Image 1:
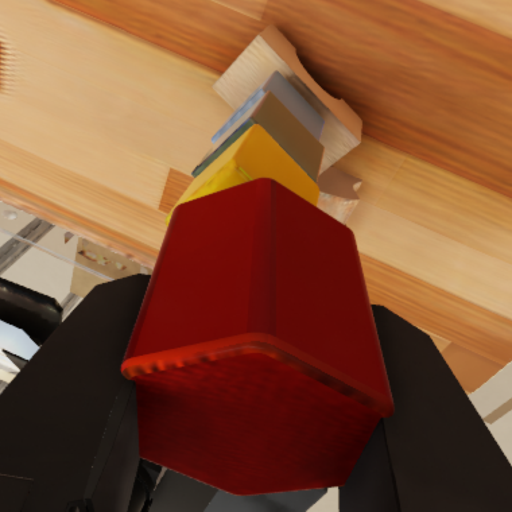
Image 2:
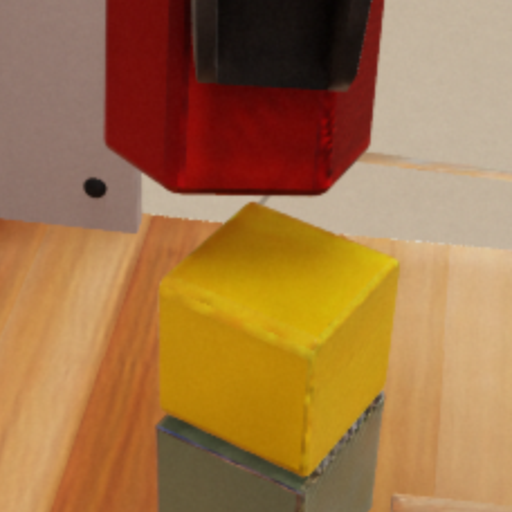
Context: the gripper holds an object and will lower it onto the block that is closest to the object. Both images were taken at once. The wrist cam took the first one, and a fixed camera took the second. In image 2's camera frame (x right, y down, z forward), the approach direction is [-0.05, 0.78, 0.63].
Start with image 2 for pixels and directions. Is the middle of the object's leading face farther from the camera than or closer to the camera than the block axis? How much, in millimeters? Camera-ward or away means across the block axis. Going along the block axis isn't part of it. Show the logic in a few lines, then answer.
Image 2: leading end at (237, 149), block at (281, 266)
Image 1: leading end at (256, 256), block at (232, 232)
Let g be the gap along the axis, d the offset away from image 2's camera, and s the offset to the right in image 2
s ≈ -7.7 mm
In image 2 it looks 18.0 mm out along the axis: 0.79 g + 0.61 d + 0.01 s = 18.0
In image 1 it looks 7.0 mm across the axis (right is positive): 0.99 d + 0.14 s = 7.0
Solving: g = 16.6 mm, d = 8.2 mm
Answer: Farther, 8.2 mm

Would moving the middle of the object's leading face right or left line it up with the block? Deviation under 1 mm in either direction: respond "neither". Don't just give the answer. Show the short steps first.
Leading end at (237, 149), block at (281, 266)
Gap along the axis ≈ 16.5 mm
Pushed straight on, it lands at (235, 233)
Its miss has a component of 47.6 px left
Scale that way ≈ 6.15 px/mm
Offset = 47.6 / 6.15 = 7.7 mm
Answer: Right

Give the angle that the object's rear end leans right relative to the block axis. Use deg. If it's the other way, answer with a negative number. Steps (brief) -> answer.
Leading end at (237, 149)
10 mm back along its center line: (241, 89)
If it were straight, that would be at (239, 95)
The difference has a component of 1.4 px right
At about 6.49 px/mm, that's 1.4 / 6.49 = 0.2 mm
Its rear end leans asin(0.2 / 10) = 1° that way, so its leading end points left
Answer: 1

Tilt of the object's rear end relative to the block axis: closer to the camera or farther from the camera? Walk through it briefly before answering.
If it were straight, the object would be seen about 57° from end-on
It's seen about 68° from end-on
Its rear end leans 68 - 57 = 11° farther from the camera, so its leading end points closer to the camera
Answer: Farther

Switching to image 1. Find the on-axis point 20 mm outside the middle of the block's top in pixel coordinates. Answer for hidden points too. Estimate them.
(210, 279)

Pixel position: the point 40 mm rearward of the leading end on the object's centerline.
(246, 430)

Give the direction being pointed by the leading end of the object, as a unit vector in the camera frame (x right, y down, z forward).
[0.10, -0.58, 0.81]

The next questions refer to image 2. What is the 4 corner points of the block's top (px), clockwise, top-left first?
(156, 278), (251, 195), (402, 255), (316, 346)

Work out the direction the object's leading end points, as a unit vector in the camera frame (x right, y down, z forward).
[-0.07, 0.88, 0.47]

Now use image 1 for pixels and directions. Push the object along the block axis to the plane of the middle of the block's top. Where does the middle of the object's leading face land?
(270, 218)

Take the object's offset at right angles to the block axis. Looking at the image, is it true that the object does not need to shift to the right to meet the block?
Yes

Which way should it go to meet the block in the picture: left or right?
Left

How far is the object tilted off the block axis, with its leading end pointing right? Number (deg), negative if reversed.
-11

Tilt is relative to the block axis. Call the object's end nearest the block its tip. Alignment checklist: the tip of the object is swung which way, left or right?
left
